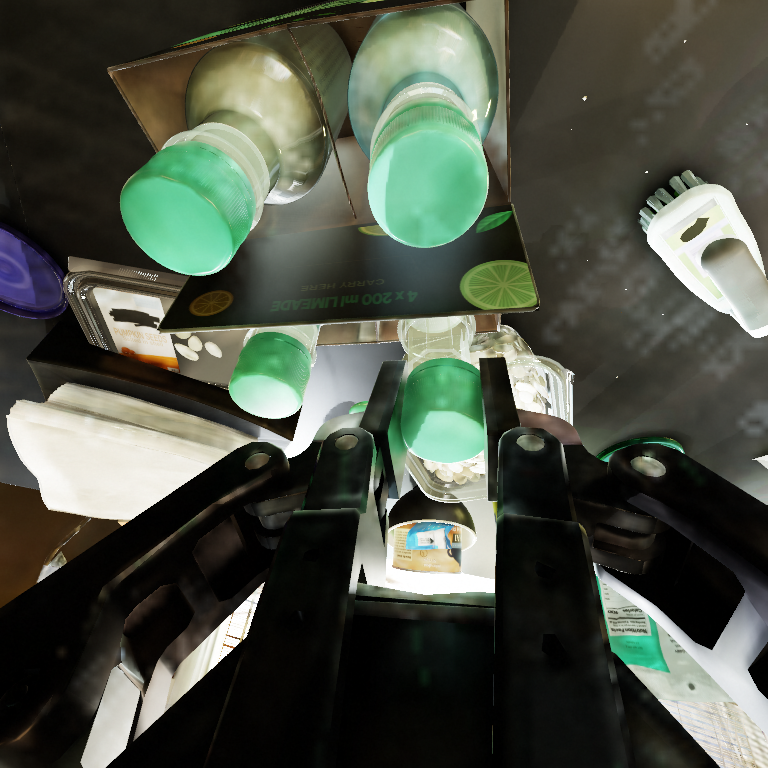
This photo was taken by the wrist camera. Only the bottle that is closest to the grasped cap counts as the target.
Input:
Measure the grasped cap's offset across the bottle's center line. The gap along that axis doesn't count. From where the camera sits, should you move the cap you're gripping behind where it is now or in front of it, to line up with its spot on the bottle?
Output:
In front

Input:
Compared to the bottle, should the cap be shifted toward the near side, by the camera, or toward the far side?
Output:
Toward the near side, 2.6 mm.

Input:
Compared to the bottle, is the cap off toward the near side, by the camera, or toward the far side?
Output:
Toward the far side, 2.6 mm.

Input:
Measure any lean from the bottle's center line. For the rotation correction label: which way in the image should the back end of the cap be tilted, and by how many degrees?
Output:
Right, 5.1°

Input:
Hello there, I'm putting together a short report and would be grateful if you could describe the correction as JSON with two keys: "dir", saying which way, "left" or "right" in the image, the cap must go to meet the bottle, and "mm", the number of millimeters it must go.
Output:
{"dir": "left", "mm": 1.8}

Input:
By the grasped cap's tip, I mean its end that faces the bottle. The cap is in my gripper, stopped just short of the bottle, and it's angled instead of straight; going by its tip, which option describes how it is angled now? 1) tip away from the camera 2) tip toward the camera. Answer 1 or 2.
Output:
1

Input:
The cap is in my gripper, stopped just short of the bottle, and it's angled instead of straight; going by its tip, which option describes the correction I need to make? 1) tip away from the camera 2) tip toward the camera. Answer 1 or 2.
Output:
2

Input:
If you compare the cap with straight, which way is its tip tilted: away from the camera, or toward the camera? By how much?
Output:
Away from the camera, 5.0 degrees
